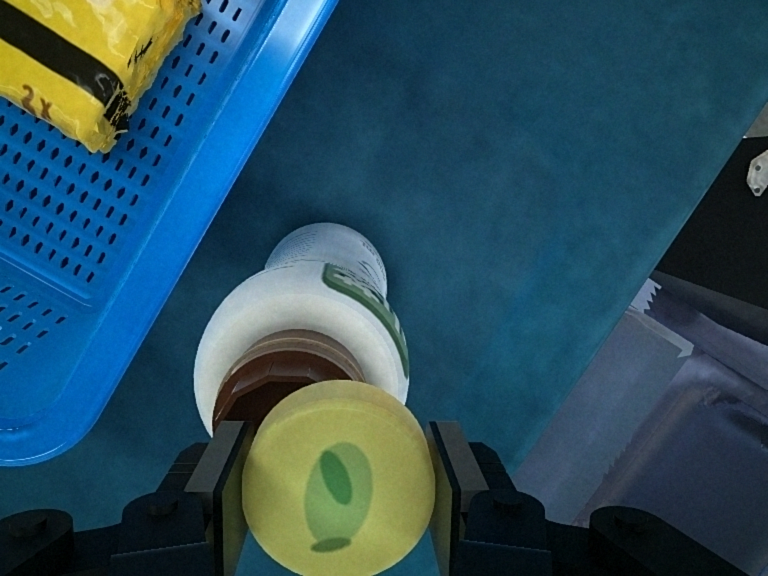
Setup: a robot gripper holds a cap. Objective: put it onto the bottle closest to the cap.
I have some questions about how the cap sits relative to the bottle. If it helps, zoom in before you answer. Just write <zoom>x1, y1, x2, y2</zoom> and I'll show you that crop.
<zoom>100, 126, 550, 576</zoom>
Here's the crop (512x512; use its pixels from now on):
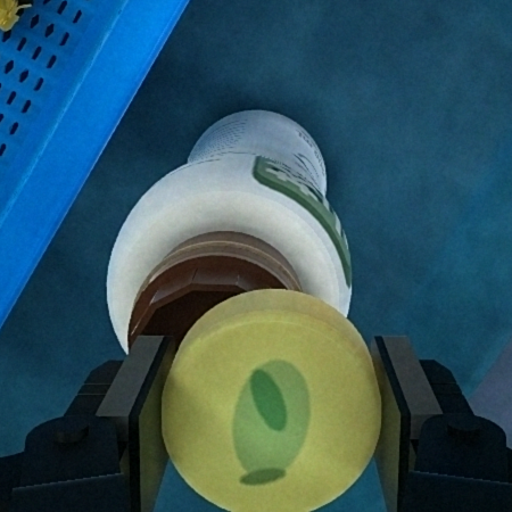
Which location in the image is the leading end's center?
(273, 383)
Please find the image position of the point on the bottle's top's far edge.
(201, 441)
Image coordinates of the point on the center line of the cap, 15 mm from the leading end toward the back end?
(271, 419)
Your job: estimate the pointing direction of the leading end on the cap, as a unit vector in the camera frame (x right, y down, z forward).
[-0.04, -0.17, 0.98]
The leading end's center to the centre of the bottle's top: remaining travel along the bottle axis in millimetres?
4 mm
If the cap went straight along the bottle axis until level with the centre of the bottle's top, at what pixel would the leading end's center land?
(274, 375)
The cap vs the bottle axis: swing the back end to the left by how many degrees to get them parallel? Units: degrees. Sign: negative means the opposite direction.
0
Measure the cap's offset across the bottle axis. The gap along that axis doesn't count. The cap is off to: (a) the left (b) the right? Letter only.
b
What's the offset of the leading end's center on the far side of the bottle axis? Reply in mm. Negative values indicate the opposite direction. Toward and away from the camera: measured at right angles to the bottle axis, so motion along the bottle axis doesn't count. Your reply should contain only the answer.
1
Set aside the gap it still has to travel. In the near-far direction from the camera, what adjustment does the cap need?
Move it nearer the camera.
